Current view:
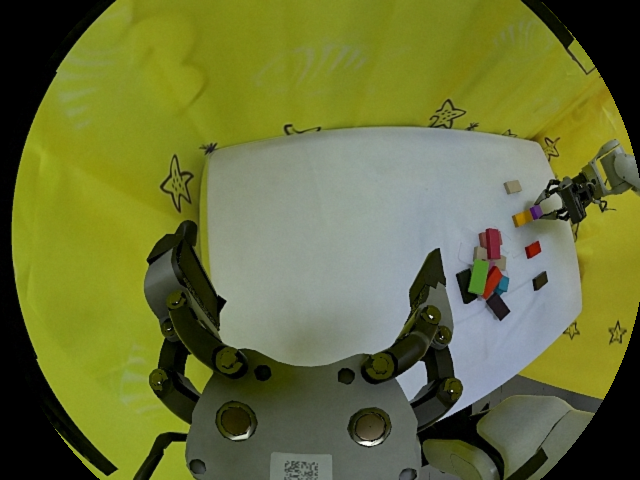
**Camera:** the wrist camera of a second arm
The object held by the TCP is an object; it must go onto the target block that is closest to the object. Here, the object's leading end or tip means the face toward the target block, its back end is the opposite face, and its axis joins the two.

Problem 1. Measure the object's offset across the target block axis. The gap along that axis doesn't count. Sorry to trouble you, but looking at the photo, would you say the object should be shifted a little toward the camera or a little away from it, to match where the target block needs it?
toward
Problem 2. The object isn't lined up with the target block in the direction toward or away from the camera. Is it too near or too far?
Too far
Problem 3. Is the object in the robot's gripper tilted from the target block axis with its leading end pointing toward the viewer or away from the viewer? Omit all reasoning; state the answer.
Toward
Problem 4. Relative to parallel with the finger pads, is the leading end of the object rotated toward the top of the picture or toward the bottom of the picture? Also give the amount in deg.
Can't tell exactly from this view: somewhere between 23.0° up and 21.0° down. I'd look again from closer, or from another side.
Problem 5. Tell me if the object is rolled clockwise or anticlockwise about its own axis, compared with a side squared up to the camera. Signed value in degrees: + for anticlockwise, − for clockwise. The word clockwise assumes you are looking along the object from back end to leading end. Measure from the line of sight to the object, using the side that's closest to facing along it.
3.3
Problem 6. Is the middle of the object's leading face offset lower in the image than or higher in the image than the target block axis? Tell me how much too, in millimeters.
Hard to tell from this view: somewhere between 7.0 mm higher and 4.0 mm lower. I'd look again from closer, or from another side.
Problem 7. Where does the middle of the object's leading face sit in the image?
(534, 212)
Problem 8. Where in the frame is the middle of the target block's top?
(525, 217)
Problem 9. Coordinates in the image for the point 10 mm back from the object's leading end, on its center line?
(537, 210)
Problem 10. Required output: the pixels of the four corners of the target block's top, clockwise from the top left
(514, 214), (531, 208), (535, 219), (518, 226)
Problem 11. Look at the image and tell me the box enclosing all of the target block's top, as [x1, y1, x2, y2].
[514, 208, 535, 226]
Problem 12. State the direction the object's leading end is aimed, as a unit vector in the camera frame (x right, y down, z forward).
[-0.23, 0.28, 0.93]
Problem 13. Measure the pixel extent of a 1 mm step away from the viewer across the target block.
0.2
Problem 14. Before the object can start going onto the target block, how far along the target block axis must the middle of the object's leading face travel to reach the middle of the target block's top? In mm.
Unclear at this size: probably 0 to 50 mm. A closer look would settle it.
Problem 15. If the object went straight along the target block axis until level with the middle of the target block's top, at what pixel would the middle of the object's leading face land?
(529, 214)
